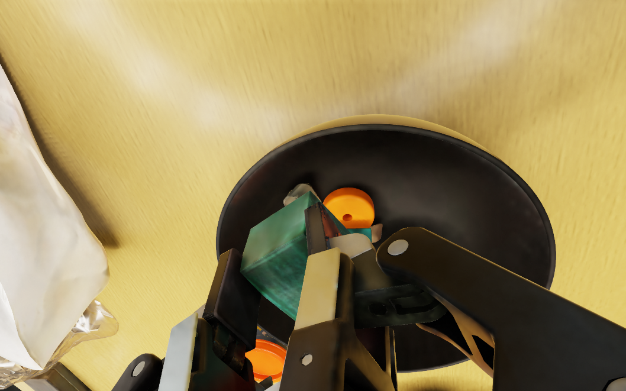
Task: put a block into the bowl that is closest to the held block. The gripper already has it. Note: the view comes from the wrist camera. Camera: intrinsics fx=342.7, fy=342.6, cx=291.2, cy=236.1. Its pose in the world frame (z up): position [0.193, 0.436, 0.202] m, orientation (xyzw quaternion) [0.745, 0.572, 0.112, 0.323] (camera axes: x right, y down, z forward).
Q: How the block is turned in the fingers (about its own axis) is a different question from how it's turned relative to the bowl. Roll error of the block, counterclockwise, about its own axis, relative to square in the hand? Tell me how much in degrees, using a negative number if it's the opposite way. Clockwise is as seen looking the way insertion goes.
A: +9
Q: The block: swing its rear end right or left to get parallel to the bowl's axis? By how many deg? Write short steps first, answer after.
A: Leading end at [306, 236]
20 mm back along its center line: [304, 266]
If it were straight, that would be at [298, 265]
The difference has a component of 5.9 px right
At about 2.36 px/mm, that's 5.9 / 2.36 = 2.5 mm
Its rear end leans asin(2.5 / 20) = 7° that way, so its leading end points left
Final answer: Left, 7°
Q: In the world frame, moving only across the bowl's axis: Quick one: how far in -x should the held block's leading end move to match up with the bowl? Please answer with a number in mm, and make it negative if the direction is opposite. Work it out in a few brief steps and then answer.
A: Move right ≈ 32.6 mm, along [0.35, 0.94, 0.00]
Move away from the camera ≈ 33.3 mm, along [0.94, -0.35, 0.00]
x: 32.6 × 0.35 + 33.3 × 0.94 = 42.7 mm
Final answer: -42.7
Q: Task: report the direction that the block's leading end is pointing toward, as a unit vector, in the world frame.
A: [-0.05, -0.12, -0.99]
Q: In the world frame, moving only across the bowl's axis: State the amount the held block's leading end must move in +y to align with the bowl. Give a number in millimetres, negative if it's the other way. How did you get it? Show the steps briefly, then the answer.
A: Move right ≈ 32.6 mm, along [0.35, 0.94, 0.00]
Move away from the camera ≈ 33.3 mm, along [0.94, -0.35, 0.00]
y: 32.6 × 0.94 + 33.3 × -0.35 = 19.0 mm
Final answer: +19.0
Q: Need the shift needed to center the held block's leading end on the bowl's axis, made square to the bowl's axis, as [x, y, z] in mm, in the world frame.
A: [42.6, 18.8, 0.0]
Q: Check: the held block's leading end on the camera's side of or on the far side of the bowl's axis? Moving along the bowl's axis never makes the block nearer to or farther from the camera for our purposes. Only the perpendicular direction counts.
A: Camera's side
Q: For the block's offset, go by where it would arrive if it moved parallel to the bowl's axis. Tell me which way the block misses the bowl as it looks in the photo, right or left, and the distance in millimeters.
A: Left, 32.6 millimeters
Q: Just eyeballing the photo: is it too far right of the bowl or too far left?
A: It's too far left.
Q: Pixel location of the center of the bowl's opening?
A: [366, 281]
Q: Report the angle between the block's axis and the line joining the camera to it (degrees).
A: 39°
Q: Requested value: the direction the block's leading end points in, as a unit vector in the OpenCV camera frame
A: [0.08, -0.63, 0.78]
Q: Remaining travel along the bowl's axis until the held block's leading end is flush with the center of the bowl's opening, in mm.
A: 10.5 mm
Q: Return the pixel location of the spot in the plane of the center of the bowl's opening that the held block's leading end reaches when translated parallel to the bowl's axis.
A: [309, 223]
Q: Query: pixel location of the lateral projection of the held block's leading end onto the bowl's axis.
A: [365, 296]
